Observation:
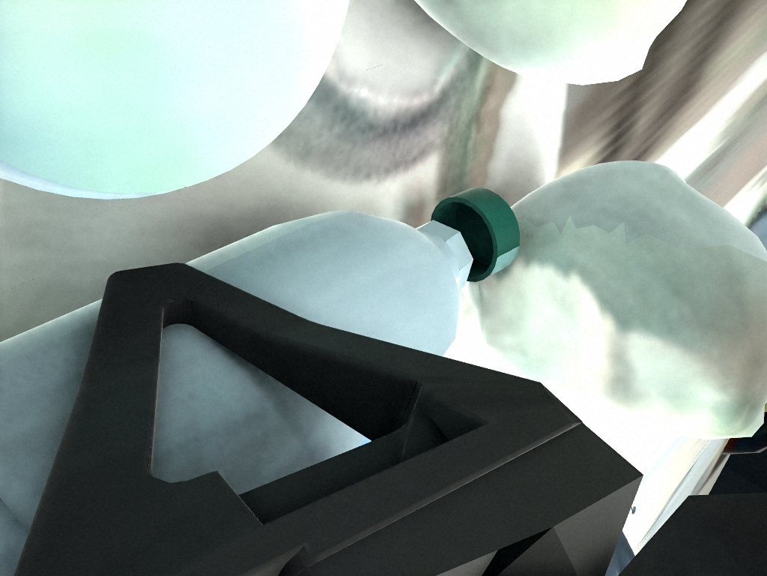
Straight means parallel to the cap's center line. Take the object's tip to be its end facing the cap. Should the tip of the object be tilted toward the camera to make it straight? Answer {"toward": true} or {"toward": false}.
{"toward": true}
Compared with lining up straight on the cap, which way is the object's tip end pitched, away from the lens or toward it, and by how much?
Away from the lens, 16°
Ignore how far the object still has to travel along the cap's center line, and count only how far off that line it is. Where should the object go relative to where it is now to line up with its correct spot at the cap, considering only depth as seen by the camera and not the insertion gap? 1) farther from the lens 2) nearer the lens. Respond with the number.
2
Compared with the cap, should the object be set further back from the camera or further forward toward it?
Further forward
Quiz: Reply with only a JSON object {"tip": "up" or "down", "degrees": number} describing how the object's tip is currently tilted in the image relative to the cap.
{"tip": "up", "degrees": 5}
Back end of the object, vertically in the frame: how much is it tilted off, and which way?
5°, down
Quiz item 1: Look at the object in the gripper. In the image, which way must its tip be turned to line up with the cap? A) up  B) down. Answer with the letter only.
B
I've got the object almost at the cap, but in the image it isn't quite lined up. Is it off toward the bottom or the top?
bottom
